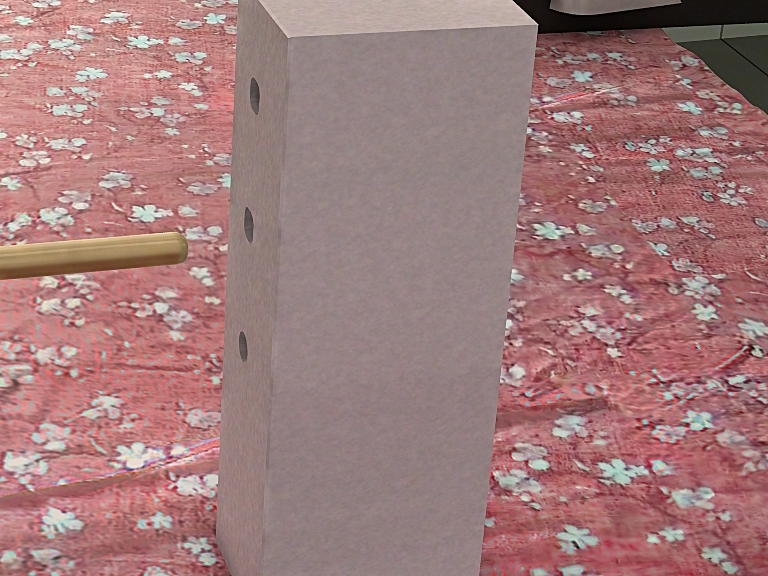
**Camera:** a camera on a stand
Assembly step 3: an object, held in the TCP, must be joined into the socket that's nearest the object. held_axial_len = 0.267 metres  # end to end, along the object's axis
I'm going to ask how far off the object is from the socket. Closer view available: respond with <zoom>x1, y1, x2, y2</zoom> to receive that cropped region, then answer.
<zoom>50, 130, 320, 400</zoom>
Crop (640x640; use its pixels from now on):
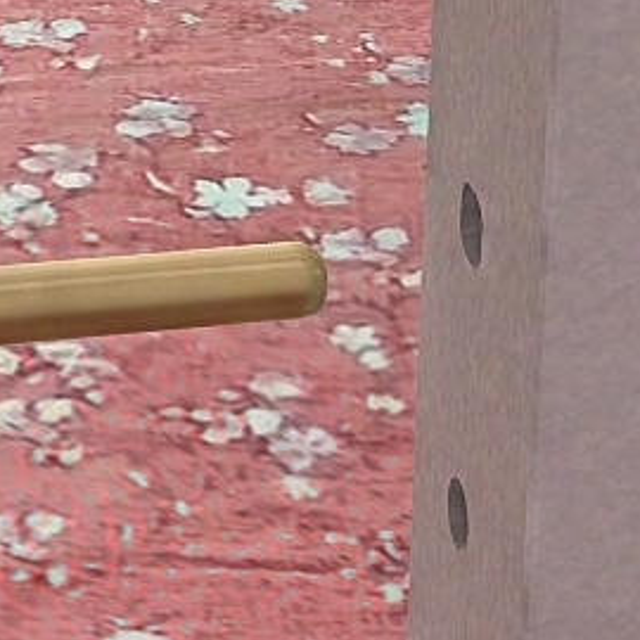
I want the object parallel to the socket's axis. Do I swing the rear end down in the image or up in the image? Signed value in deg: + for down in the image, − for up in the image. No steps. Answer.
0
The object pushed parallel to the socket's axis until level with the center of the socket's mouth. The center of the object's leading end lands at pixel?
(469, 266)
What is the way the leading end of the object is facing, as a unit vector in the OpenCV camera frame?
[0.94, -0.09, 0.33]
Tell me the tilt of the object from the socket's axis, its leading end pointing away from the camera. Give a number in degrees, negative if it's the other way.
1
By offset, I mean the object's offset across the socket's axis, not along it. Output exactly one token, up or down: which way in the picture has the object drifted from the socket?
down
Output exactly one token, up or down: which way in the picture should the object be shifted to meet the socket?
up
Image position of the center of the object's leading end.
(325, 277)
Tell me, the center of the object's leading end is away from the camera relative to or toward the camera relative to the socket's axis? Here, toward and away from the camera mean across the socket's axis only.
Away
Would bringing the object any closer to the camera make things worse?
No
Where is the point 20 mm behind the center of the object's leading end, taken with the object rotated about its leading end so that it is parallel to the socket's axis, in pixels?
(121, 294)
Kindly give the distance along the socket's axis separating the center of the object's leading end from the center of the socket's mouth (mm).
15 mm
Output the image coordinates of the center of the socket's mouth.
(471, 226)
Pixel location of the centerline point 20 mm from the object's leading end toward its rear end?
(122, 295)
